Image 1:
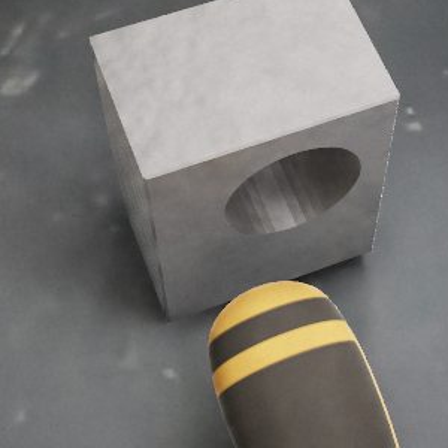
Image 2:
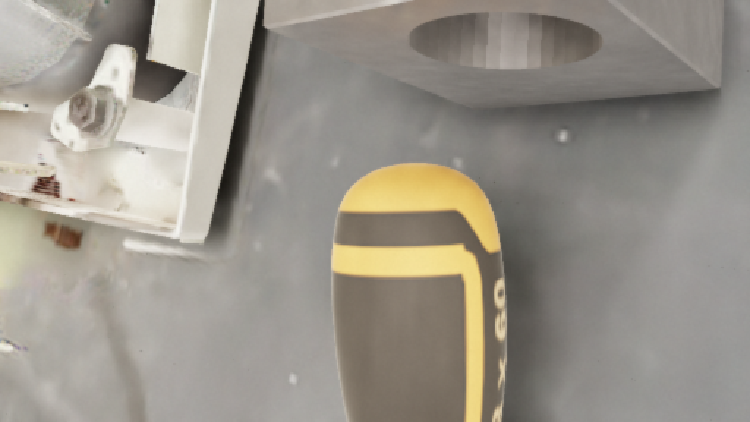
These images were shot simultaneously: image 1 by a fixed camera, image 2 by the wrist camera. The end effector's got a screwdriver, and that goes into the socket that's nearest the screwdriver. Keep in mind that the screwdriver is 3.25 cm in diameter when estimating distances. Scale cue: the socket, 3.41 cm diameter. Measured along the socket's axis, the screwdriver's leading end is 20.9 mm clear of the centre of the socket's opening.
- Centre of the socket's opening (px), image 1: [293, 192]
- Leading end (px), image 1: [256, 290]
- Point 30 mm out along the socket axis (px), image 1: [344, 303]
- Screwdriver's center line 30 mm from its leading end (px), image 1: [306, 421]
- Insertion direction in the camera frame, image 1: [-0.38, -0.80, 0.47]
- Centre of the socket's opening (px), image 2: [503, 43]
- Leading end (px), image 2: [412, 163]
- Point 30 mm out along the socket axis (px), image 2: [494, 212]
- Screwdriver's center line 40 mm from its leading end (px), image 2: [418, 375]
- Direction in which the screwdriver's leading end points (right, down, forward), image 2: [-0.03, -1.00, -0.05]
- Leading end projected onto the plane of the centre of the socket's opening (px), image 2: [418, 53]
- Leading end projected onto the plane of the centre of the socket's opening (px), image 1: [223, 212]
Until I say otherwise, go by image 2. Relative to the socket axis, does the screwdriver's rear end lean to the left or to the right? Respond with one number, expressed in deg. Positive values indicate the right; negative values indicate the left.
4.8
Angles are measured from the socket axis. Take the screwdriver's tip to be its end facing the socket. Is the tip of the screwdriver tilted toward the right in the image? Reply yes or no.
no
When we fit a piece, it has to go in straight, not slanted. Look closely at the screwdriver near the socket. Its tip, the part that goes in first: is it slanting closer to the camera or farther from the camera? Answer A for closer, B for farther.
A
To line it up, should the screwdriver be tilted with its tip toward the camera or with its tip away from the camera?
Tilt it 7.9° with its tip away from the camera.
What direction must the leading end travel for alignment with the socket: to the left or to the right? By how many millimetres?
Right, 15.2 mm
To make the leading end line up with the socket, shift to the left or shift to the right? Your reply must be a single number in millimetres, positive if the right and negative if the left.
15.2
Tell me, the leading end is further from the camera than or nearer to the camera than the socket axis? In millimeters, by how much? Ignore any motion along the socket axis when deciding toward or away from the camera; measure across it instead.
Further, 7.7 mm
